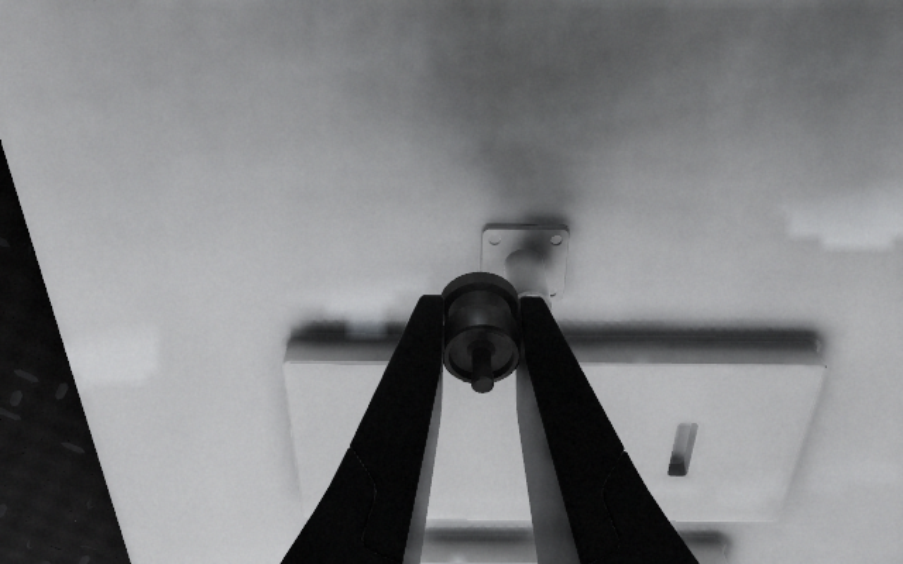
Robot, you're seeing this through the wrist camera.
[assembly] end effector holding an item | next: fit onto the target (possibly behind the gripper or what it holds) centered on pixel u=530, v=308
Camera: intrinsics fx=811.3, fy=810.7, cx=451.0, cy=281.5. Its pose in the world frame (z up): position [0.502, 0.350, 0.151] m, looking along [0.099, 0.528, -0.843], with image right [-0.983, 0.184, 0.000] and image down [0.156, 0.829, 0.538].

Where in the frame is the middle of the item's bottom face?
(479, 302)
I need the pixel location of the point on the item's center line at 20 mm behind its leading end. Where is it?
(482, 376)
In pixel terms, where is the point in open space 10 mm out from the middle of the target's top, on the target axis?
(534, 339)
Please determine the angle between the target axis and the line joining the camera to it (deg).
35°
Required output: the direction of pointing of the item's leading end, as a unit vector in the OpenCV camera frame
[0.00, -0.60, 0.80]
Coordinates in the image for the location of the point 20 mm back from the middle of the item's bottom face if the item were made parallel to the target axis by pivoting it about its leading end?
(482, 370)
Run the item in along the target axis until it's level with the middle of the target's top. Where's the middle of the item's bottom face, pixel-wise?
(478, 294)
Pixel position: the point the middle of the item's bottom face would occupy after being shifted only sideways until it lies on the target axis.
(531, 315)
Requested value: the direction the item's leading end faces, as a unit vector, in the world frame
[-0.01, -0.07, -1.00]
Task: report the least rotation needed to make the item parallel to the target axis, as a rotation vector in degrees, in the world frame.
[4, -1, 0]
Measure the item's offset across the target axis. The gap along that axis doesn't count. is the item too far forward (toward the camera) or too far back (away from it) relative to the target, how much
too far forward, 4.1 mm
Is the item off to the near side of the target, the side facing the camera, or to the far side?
near
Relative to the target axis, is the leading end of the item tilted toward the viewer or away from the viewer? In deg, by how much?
toward, 4°
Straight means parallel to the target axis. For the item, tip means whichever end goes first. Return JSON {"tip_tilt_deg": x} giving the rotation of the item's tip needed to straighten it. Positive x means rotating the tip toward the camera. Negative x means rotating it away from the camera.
{"tip_tilt_deg": -4}
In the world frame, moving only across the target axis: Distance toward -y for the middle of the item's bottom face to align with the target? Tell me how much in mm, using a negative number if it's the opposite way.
-4.8
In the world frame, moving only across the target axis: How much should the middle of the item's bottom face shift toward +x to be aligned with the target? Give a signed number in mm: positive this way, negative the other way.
-9.1
